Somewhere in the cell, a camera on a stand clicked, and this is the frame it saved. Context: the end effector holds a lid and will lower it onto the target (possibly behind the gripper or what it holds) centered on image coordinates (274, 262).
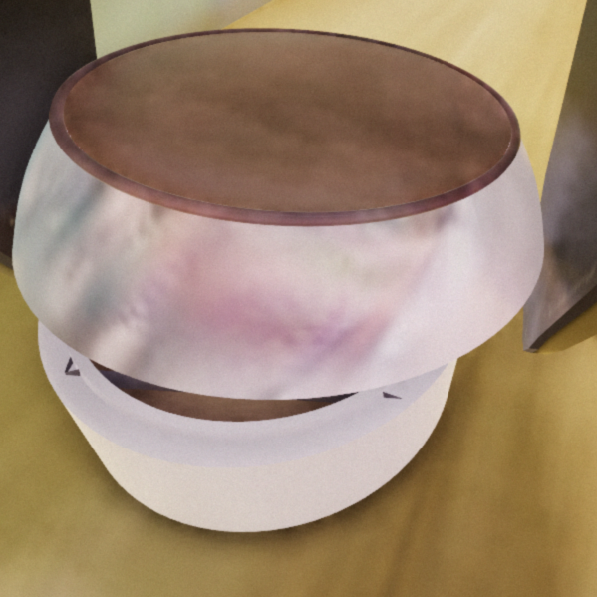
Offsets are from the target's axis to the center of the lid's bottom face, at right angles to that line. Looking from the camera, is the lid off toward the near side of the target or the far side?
Near side
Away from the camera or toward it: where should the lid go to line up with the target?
Away from it
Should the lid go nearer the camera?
No
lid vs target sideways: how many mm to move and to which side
6.4 mm, left
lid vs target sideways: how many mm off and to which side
6.4 mm, right
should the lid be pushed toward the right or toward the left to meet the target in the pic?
toward the left
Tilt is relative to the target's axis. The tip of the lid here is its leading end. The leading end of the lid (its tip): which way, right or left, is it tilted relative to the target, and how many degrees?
Left, 2.6°
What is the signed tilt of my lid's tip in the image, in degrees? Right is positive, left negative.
-2.6°
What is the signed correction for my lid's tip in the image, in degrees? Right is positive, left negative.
2.6°
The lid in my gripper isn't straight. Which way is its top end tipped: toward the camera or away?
Away from the camera.
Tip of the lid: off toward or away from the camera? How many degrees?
Toward, 6.6°
